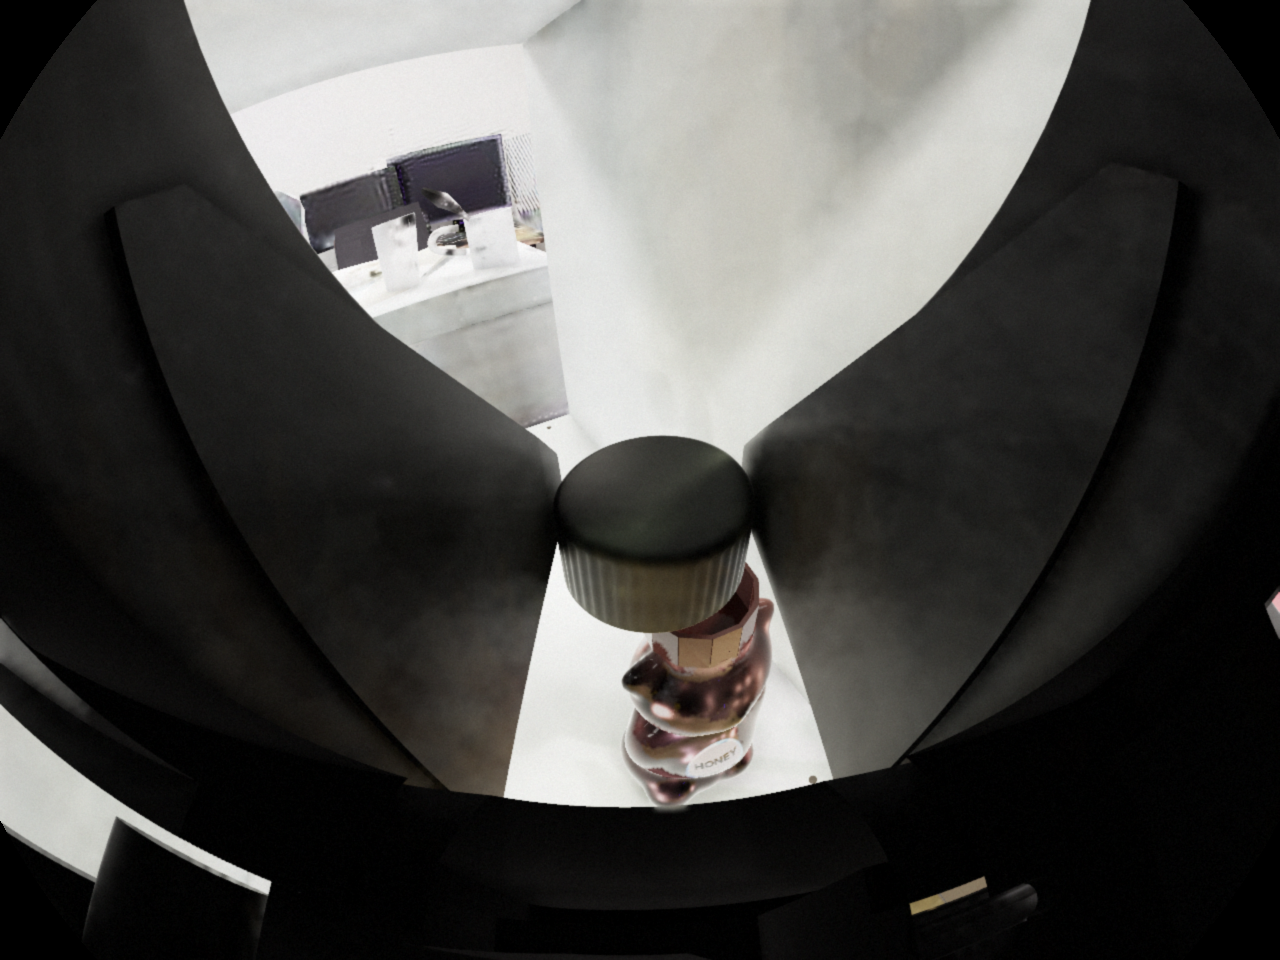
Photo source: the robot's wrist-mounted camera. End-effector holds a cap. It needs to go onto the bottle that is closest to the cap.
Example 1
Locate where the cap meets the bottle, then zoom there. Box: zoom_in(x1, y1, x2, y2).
zoom_in(480, 330, 970, 820)
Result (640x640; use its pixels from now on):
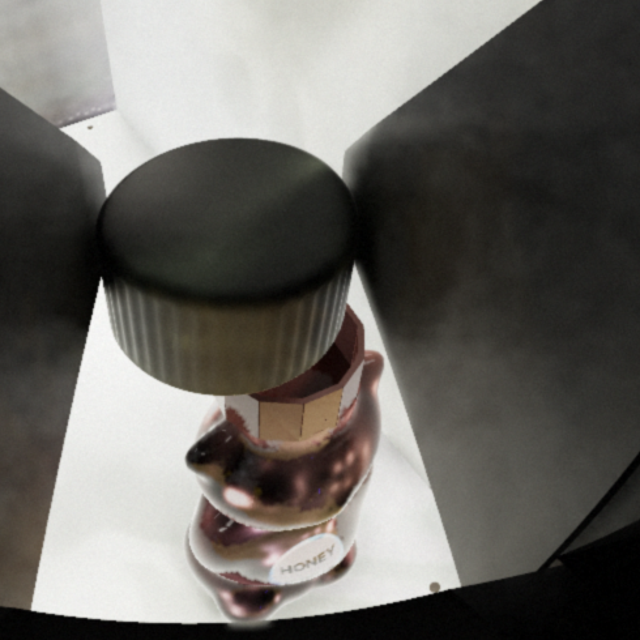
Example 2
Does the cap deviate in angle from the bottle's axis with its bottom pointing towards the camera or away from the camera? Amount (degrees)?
Away, 1 degree
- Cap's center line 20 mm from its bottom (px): [225, 204]
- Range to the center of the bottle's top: 13.9 cm
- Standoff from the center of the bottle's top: 31 mm
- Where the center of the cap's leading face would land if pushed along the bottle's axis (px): [232, 399]
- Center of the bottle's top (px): [286, 337]
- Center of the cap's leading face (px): [227, 297]
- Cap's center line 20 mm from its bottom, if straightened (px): [222, 202]
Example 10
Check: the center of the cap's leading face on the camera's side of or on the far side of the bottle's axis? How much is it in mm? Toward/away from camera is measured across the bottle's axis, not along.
Camera's side, 16 mm
